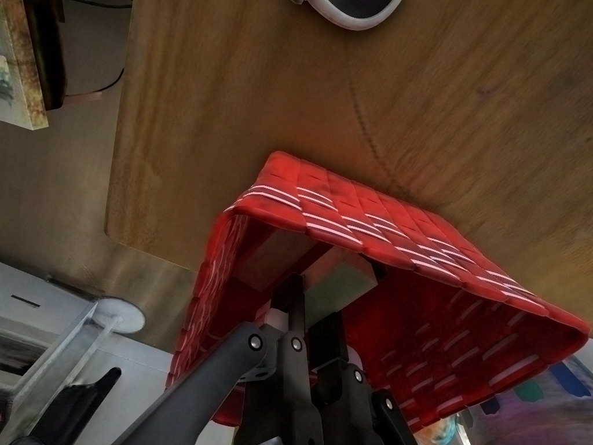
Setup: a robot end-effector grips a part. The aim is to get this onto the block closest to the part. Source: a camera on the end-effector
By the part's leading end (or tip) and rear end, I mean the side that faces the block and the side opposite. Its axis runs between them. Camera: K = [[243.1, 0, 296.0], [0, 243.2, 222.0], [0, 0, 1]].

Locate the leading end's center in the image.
(308, 289)
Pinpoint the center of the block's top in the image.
(279, 253)
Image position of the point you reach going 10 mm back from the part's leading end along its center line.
(309, 302)
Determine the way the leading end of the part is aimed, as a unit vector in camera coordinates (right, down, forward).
[0.03, -0.55, 0.84]
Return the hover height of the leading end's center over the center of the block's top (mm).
18
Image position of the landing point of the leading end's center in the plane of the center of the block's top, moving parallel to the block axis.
(308, 267)
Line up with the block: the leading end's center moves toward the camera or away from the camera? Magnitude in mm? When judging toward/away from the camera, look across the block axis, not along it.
11 mm toward
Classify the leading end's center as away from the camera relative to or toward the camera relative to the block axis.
away
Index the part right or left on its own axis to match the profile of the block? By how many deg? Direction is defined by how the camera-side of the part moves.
1° right
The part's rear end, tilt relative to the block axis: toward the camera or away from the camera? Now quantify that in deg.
1° away
